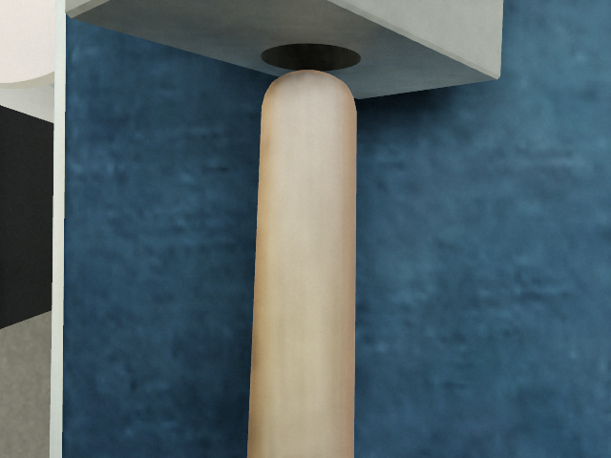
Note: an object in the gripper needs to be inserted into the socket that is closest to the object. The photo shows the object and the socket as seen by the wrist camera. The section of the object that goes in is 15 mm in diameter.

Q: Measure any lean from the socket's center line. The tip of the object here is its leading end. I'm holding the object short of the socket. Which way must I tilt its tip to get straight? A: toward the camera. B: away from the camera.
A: A
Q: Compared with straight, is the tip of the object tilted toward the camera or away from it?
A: The tip is tilted 11° away from the camera.
